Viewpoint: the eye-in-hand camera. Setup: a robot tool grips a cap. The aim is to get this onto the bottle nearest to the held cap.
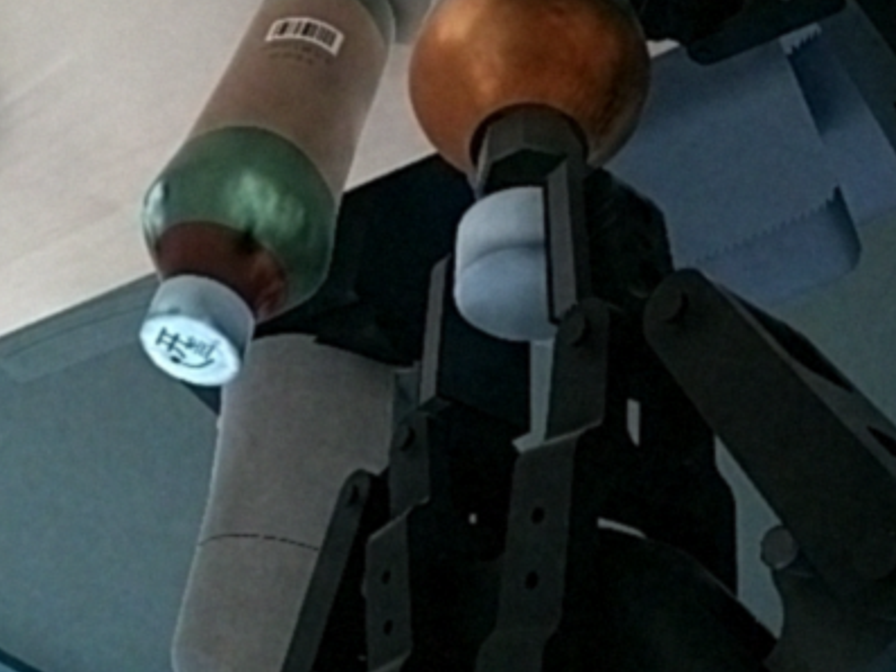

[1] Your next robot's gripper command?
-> Swing the cap's rear end 6 degrees to the near side, pivoting on its leading end. Then guide it straight on.
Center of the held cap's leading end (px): (529, 235)
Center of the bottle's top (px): (530, 187)
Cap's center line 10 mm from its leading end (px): (530, 272)
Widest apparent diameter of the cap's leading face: 143 px
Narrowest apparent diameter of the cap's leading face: 95 px
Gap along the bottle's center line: 16 mm
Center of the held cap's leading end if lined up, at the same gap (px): (530, 235)
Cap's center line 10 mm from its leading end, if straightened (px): (529, 268)
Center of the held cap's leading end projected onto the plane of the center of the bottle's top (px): (529, 186)
